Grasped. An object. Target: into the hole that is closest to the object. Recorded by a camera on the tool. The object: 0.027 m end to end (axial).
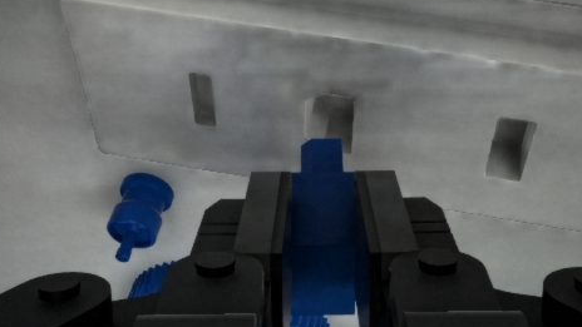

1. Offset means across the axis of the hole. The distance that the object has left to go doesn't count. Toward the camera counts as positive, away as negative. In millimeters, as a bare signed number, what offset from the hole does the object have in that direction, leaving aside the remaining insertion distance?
3.7

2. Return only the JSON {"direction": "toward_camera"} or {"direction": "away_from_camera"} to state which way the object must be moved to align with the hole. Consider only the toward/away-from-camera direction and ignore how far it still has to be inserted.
{"direction": "away_from_camera"}

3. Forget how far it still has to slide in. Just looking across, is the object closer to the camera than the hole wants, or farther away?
closer

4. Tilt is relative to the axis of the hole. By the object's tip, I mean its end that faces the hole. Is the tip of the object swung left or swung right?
It's swung left.

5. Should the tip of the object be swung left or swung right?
It should be swung right.

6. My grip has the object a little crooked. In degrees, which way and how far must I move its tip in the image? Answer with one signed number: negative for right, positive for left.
-11°

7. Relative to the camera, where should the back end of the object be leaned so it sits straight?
Away from the camera

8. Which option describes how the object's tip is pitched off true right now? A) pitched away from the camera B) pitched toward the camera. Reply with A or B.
A

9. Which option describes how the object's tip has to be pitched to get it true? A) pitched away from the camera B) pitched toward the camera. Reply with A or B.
B
